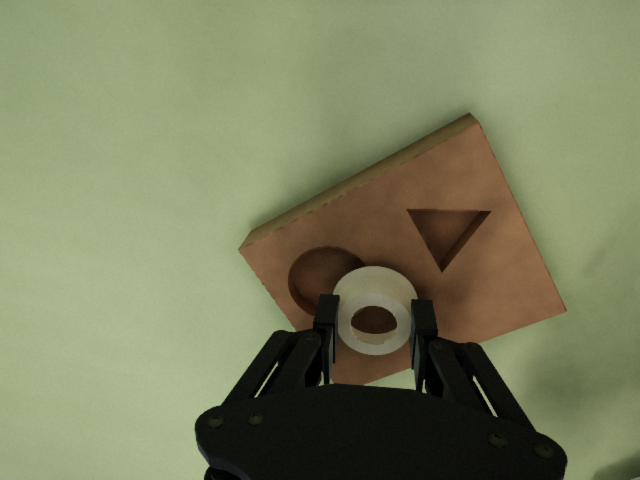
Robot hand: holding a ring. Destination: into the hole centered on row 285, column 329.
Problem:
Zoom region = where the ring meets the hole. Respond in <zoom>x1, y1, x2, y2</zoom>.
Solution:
<zoom>230, 140, 530, 440</zoom>
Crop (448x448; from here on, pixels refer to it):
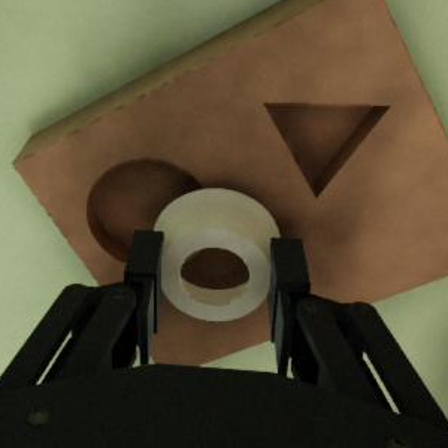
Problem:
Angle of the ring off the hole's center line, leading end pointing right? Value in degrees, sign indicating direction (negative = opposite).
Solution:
-1
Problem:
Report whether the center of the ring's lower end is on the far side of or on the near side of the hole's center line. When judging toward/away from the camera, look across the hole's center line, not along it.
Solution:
Far side
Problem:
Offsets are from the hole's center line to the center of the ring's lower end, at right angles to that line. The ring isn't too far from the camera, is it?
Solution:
Yes, it is.
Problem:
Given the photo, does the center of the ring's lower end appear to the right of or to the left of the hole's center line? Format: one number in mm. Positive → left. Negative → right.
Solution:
-19.8
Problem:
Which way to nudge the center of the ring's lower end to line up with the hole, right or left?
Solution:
Left
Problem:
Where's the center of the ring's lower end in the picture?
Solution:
(215, 243)
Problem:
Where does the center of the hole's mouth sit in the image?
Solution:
(149, 216)
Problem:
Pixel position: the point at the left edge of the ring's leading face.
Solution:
(152, 234)
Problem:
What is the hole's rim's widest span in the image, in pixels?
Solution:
128 px
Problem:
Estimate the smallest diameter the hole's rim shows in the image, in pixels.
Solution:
109 px
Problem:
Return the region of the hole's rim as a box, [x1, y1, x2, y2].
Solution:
[86, 158, 213, 269]
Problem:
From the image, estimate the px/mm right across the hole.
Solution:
3.4
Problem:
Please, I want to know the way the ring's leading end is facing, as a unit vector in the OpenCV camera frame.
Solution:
[0.13, -0.43, 0.90]
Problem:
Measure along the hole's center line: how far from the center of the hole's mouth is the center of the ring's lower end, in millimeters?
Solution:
6.4 mm
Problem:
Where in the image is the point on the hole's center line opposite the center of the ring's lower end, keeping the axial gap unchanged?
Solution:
(146, 228)
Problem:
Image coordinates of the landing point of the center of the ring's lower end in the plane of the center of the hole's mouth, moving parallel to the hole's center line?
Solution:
(216, 231)
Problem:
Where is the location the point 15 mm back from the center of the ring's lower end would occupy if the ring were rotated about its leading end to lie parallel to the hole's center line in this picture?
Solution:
(214, 275)
